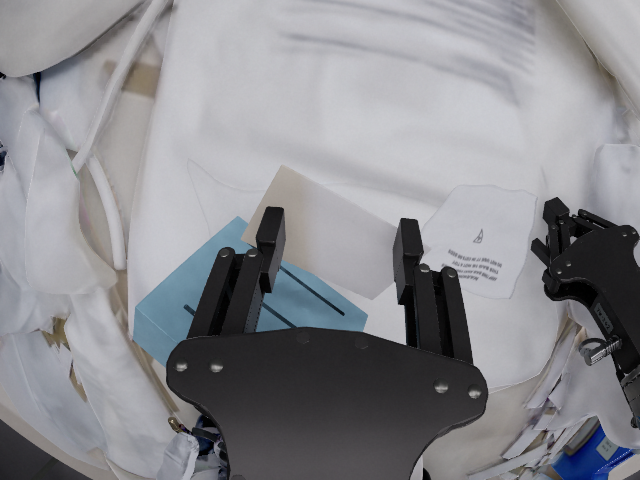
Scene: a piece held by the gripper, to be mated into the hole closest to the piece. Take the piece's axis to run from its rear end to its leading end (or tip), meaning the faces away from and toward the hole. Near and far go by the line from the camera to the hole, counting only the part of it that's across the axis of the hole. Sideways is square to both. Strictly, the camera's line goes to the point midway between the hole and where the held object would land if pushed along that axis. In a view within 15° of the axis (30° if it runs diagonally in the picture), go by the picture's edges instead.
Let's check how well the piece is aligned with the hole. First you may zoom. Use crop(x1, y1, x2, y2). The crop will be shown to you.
crop(140, 190, 410, 460)
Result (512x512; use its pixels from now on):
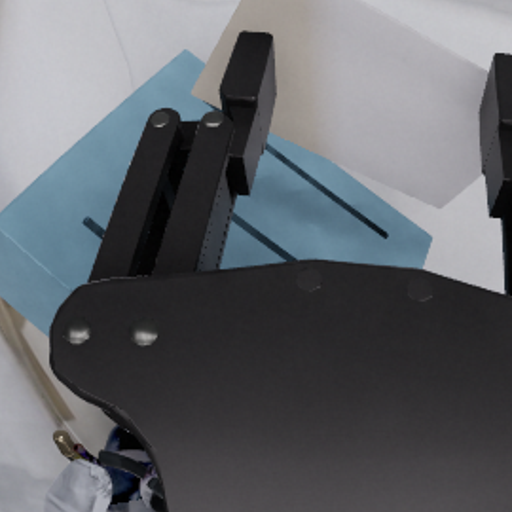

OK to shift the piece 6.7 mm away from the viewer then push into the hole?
No. That move goes the wrong way. Twist the piece 17 degrees clockwise, as seen from its rear end. Shift the piece 6.7 mm toward the viewer. Then guide it straight in.

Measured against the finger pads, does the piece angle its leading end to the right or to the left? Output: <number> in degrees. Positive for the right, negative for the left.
-28

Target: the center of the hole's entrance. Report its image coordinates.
x=253, y=232

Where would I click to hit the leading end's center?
x=323, y=156

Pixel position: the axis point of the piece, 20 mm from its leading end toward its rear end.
x=364, y=108

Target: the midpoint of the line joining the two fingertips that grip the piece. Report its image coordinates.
x=379, y=78

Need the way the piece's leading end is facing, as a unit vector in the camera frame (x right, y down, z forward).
[-0.50, 0.61, 0.61]

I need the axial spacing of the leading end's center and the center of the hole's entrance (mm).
34.4

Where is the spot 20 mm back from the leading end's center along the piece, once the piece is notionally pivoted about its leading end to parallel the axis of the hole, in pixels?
x=365, y=108

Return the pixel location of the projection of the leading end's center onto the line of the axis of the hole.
x=309, y=168

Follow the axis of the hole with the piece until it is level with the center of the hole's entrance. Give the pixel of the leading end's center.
x=266, y=219

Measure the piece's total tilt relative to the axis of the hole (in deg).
1
